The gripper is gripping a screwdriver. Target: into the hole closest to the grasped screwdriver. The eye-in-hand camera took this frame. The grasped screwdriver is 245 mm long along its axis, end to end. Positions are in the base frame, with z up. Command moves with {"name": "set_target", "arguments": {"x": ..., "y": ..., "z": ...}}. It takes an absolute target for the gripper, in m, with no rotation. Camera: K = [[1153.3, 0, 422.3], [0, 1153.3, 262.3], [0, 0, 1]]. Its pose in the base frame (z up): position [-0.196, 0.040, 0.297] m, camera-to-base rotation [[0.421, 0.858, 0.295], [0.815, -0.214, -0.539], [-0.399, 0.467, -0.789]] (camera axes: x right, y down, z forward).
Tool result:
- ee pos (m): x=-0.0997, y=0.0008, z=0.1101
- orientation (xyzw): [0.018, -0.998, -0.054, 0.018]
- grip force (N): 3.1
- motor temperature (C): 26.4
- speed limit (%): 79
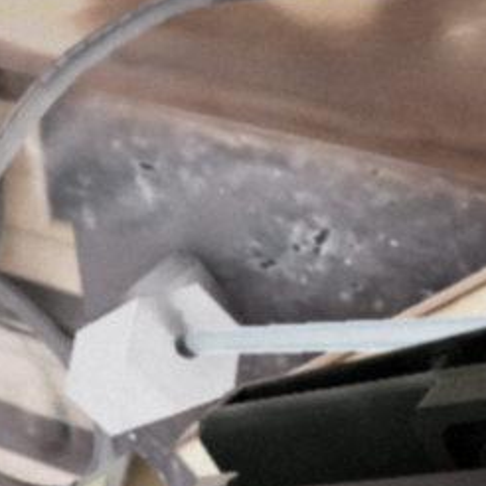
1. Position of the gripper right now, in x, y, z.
x=-0.0997, y=0.0008, z=0.1101
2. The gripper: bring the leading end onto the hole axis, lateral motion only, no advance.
{"name": "set_target", "arguments": {"x": -0.0995, "y": 0.0008, "z": 0.1104}}
